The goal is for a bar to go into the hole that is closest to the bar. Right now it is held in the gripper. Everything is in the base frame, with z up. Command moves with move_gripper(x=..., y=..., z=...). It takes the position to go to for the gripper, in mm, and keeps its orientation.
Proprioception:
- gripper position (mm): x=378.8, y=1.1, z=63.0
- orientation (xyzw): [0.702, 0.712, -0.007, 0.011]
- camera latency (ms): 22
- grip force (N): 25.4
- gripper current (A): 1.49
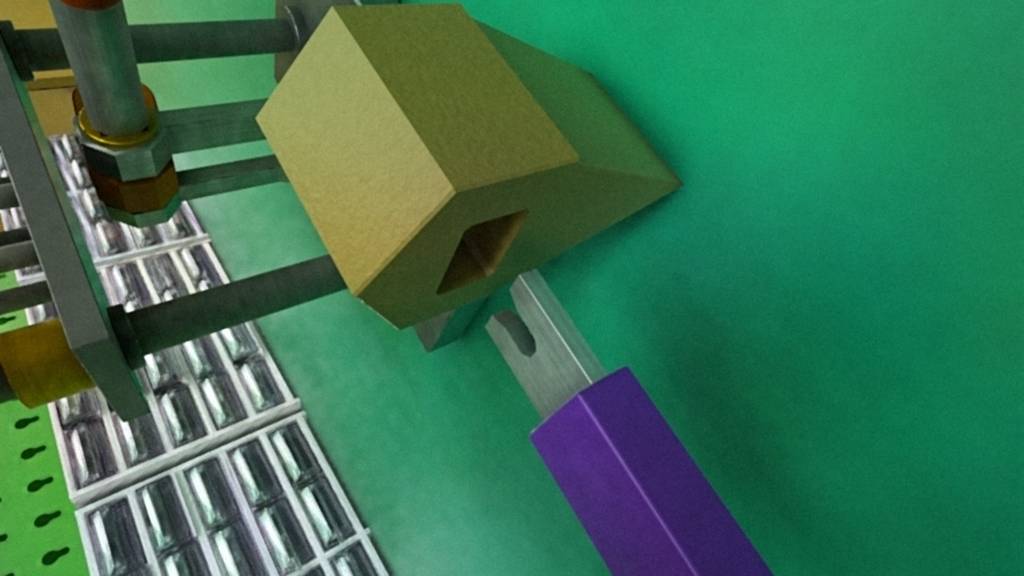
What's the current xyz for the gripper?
x=378.8, y=1.1, z=63.0

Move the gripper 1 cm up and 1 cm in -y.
move_gripper(x=378.8, y=-8.9, z=73.0)
